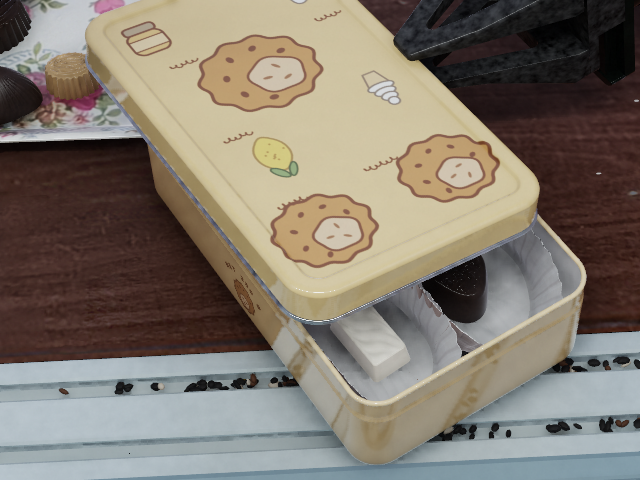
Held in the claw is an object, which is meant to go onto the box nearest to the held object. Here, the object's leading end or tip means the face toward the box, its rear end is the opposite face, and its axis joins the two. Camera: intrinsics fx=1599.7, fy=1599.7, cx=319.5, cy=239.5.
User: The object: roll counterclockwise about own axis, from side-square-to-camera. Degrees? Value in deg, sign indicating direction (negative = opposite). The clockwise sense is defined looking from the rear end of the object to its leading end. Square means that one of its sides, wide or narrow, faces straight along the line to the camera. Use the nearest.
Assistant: 33
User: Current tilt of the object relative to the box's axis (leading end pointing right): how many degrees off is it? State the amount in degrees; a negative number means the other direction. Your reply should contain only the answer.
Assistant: -3
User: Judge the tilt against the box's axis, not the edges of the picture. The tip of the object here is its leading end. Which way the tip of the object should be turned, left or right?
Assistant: It should be turned to the right.
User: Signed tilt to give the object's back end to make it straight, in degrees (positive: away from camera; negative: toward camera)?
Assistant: -8°
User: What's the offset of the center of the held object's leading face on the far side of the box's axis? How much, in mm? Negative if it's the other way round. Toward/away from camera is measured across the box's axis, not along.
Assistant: 20.7
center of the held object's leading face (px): [301, 132]
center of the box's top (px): [355, 190]
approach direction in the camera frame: [0.03, 0.58, 0.81]
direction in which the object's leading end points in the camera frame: [-0.03, 0.69, 0.73]
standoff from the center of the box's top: 15.1 mm
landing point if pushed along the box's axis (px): [302, 154]
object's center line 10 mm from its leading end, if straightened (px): [300, 117]
